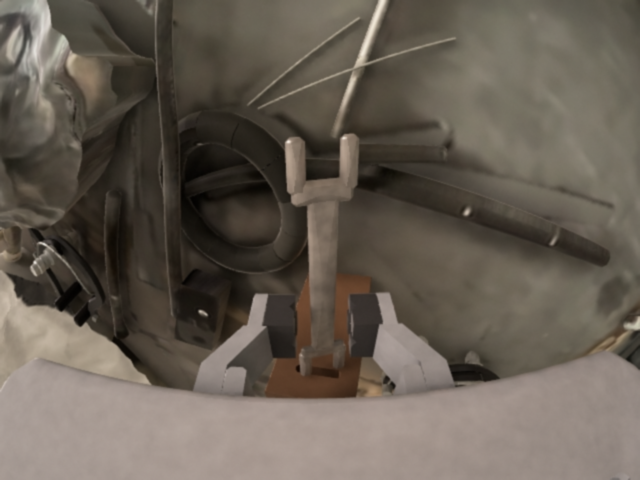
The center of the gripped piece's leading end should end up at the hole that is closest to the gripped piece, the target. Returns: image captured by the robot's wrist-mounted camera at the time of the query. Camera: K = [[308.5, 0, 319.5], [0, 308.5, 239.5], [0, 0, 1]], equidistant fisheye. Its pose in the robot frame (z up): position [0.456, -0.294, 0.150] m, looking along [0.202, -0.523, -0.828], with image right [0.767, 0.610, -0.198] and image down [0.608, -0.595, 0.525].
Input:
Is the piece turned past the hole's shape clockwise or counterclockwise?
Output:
counterclockwise
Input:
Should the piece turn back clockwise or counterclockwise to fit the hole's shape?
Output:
clockwise
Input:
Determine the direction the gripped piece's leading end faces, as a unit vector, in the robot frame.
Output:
[0.63, -0.78, 0.01]
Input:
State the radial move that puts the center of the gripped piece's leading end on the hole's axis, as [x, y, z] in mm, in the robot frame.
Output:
[-1.5, -1.2, 0.4]
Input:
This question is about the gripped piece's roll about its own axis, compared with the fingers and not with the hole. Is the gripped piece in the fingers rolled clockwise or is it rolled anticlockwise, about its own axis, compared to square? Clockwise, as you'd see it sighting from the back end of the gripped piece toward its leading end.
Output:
anticlockwise
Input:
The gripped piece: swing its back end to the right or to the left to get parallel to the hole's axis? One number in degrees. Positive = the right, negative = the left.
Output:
-1
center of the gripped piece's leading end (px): [322, 370]
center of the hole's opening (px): [318, 371]
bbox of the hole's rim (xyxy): [295, 364, 341, 378]
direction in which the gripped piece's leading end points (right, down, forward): [0.00, 0.85, 0.53]
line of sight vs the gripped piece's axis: 34 degrees
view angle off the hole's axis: 33 degrees
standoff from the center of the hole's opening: 0.7 mm
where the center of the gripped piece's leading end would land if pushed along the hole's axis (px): [322, 371]
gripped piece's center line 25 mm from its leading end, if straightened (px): [322, 335]
